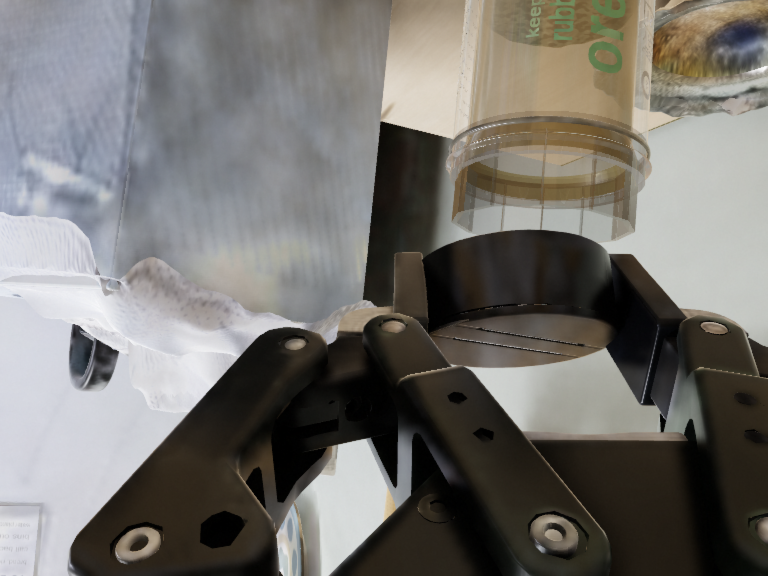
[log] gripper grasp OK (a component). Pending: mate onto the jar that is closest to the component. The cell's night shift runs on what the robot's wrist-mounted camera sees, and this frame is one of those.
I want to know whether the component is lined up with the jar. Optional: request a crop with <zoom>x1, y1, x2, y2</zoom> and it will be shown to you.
<zoom>320, 80, 680, 440</zoom>
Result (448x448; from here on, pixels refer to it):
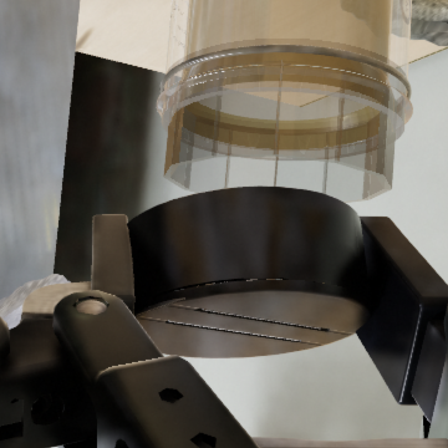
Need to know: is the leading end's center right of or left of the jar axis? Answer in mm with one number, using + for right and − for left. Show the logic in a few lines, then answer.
Leading end at x=235, y=238, jar at x=273, y=183
Gap along the axis ≈ 10.1 mm
Pushed straight on, it lands at x=239, y=191
Its miss has a component of 33.9 px left
Scale that way ≈ 5.01 px/mm
Offset = 33.9 / 5.01 = 6.8 mm
So: -6.8
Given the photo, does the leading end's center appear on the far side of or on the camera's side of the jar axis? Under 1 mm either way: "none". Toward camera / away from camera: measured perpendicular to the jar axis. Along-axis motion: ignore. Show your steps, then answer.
Leading end at x=235, y=238, jar at x=273, y=183
Gap along the axis ≈ 10.1 mm
Pushed straight on, it lands at x=239, y=191
Its miss has a component of 10.0 px away from the camera
Scale that way ≈ 1.1 px/mm
Offset = 10.0 / 1.1 = 9.1 mm
So: Far side
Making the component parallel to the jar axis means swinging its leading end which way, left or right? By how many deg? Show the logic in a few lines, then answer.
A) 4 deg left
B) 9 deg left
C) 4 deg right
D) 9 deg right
Leading end at x=235, y=238
10 mm back along its center line: x=239, y=283
If it were straight, that would be at x=231, y=285
The difference has a component of 7.9 px right
At about 4.95 px/mm, that's 7.9 / 4.95 = 1.6 mm
Its tail end leans asin(1.6 / 10) = 9° that way, so its leading end points left
So: D
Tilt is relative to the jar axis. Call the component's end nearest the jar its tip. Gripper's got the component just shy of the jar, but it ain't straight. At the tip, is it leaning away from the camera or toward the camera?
Away
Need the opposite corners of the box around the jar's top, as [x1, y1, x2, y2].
[164, 154, 391, 206]
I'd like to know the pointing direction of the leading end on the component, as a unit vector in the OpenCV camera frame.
[-0.01, -0.93, 0.36]
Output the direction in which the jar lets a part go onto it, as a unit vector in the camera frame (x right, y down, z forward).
[0.11, -0.99, 0.12]
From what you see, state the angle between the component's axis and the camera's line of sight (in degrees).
68 deg
